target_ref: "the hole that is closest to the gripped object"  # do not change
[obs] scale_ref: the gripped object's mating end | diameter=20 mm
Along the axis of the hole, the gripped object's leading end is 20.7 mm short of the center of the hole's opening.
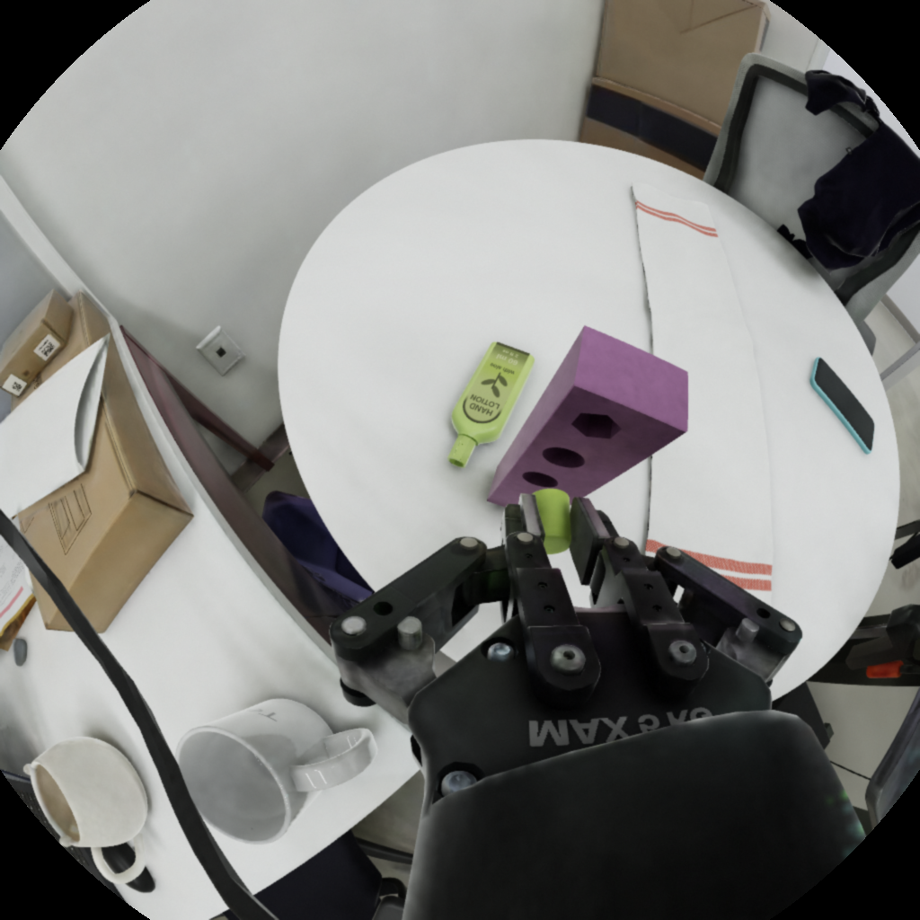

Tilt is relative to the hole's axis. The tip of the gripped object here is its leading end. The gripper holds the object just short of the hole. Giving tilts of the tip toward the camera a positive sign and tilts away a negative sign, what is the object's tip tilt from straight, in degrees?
-15°
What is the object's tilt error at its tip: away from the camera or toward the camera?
The tip is off by 15° away from the camera.
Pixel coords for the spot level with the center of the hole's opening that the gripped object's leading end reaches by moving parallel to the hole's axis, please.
(557, 460)
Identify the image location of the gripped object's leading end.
(548, 499)
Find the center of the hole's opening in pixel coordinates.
(563, 458)
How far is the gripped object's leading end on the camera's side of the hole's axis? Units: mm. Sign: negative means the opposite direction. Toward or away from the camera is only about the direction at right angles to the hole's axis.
-3.9
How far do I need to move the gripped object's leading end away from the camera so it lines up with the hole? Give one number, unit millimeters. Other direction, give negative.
-3.9
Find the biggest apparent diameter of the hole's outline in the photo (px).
43
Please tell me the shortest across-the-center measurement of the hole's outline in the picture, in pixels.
18
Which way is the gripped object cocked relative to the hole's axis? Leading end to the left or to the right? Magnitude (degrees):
15 degrees left
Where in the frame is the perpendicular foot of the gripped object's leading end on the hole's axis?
(554, 498)
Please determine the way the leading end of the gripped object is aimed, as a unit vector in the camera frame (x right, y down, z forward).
[0.07, -0.78, 0.62]
